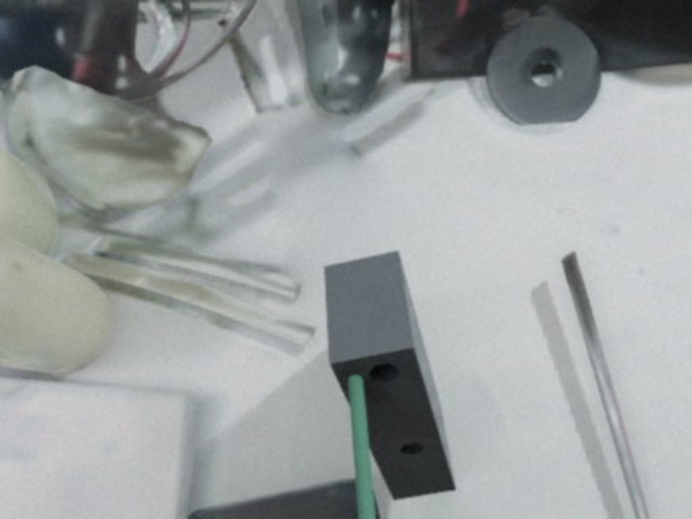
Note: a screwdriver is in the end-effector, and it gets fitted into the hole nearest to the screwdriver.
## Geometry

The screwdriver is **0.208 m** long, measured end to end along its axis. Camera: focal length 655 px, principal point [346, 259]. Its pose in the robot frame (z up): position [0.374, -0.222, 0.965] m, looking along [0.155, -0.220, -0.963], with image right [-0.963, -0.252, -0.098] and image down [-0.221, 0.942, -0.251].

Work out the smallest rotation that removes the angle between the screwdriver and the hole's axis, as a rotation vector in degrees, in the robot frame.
[1, 0, 0]

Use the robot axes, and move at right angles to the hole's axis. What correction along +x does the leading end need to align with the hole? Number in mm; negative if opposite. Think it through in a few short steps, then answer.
Move right ≈ 8.9 mm, along [-0.94, -0.34, -0.05]
Move farther from the camera ≈ -0.7 mm, along [-0.12, 0.47, -0.88]
x: 8.9 × -0.94 + -0.7 × -0.12 = -8.3 mm
Answer: -8.3

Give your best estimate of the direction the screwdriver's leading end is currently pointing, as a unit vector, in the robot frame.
[0.32, -0.82, -0.47]

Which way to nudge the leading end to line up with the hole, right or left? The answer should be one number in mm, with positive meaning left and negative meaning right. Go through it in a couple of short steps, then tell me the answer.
Leading end at [355, 379], hole at [384, 373]
Gap along the axis ≈ 0.6 mm
Pushed straight in, it lands at [355, 377]
Its miss has a component of 29.1 px left
Scale that way ≈ 3.25 px/mm
Offset = 29.1 / 3.25 = 9.0 mm
Answer: -9.0
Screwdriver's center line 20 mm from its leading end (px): [360, 438]
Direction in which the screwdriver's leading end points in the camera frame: [-0.06, -0.73, 0.68]
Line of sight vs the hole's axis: 56°
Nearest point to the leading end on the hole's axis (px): [384, 375]
